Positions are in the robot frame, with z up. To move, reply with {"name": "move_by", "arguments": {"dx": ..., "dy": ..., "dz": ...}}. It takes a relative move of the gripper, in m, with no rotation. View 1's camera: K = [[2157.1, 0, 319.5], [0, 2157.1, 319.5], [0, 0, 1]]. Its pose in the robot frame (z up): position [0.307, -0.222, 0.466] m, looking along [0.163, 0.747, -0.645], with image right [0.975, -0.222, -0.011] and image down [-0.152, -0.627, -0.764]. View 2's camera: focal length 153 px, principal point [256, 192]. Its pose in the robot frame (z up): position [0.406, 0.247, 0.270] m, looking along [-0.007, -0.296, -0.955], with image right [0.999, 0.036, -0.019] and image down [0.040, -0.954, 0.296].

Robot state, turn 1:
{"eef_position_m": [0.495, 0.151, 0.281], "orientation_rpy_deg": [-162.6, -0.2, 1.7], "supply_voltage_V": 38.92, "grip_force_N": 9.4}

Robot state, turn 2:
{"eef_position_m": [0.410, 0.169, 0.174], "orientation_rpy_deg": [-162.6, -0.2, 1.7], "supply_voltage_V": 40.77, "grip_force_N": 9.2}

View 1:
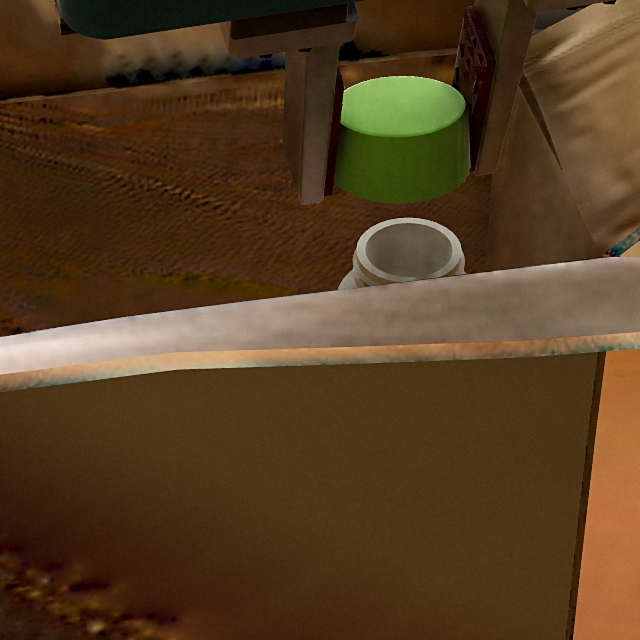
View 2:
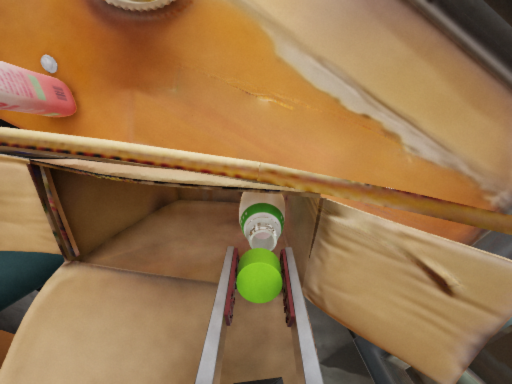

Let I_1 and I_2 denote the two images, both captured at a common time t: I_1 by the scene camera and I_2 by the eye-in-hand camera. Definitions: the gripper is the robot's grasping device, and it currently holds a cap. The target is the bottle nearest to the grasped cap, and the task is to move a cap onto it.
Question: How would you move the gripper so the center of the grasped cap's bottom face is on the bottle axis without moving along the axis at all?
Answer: {"name": "move_by", "arguments": {"dx": 0.003, "dy": 0.003, "dz": 0.000}}
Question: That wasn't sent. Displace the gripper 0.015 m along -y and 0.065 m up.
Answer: {"name": "move_by", "arguments": {"dx": 0.000, "dy": -0.015, "dz": 0.065}}
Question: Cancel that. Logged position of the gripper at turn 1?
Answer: [0.495, 0.151, 0.281]
